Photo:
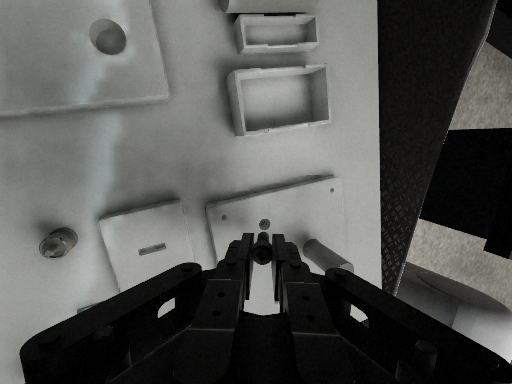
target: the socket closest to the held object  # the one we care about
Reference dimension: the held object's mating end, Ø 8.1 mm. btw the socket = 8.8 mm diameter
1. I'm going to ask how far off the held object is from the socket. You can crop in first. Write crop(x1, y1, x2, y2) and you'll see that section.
crop(200, 190, 300, 290)
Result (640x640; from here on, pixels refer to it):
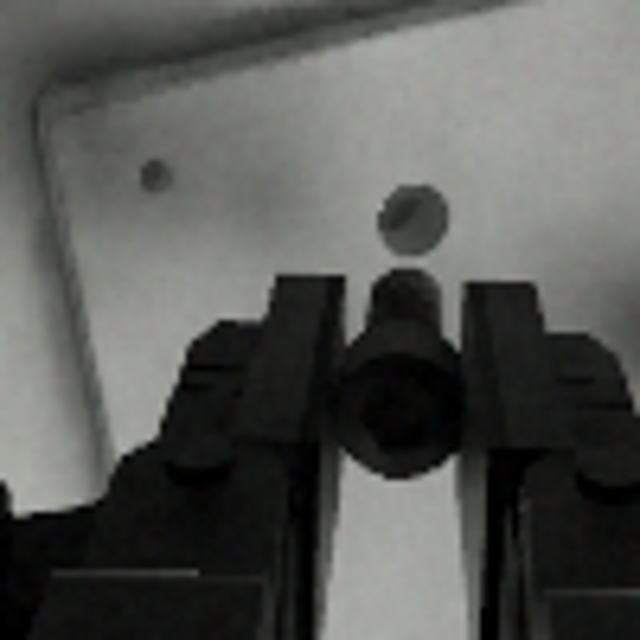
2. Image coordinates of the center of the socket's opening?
(413, 220)
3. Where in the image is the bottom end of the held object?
(406, 301)
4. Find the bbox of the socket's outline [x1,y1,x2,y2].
[378, 184, 448, 257]
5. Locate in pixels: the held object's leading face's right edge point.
(443, 302)
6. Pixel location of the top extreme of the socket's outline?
(414, 184)
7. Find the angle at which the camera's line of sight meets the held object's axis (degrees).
22
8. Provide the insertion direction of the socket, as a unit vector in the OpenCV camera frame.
[-0.33, -0.20, 0.92]
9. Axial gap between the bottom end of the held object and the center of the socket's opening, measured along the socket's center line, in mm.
12.9 mm
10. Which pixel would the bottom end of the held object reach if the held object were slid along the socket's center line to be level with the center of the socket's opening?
(366, 261)
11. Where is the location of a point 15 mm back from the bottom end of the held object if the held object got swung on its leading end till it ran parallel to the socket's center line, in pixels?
(459, 355)
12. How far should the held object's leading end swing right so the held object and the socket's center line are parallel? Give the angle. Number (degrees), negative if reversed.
-22
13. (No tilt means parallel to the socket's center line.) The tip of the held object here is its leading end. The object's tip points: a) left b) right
b
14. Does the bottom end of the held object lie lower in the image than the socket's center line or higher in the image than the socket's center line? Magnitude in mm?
4.3 mm lower
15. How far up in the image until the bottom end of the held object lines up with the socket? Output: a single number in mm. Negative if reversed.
4.3
